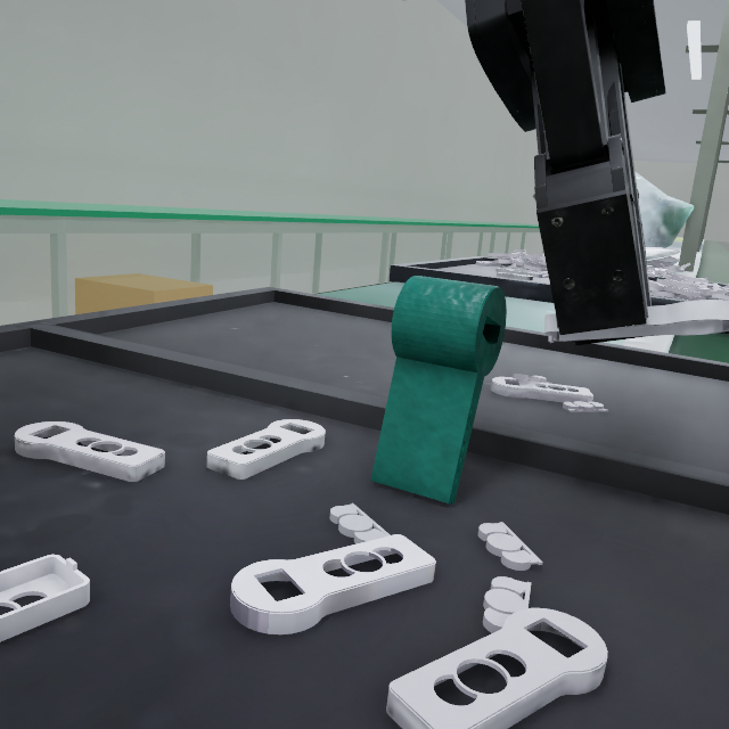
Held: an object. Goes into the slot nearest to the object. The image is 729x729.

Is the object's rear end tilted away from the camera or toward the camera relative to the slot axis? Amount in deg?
Away, 1°
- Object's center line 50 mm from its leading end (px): (712, 320)
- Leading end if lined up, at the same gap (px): (548, 341)
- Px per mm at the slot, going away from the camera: 0.8
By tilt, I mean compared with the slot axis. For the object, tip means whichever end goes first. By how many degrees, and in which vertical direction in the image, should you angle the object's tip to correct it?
13° up
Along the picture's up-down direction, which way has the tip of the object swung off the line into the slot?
Downward
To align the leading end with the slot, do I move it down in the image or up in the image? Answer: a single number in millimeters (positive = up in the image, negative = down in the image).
-4
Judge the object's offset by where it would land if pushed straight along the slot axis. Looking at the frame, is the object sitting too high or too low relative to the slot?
Too high
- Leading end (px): (549, 331)
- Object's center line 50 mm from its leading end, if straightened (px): (709, 356)
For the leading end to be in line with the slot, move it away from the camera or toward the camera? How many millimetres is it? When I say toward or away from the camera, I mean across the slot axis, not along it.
Away, 2 mm
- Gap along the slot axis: 21 mm
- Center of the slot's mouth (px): (491, 332)
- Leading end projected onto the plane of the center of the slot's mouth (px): (491, 321)
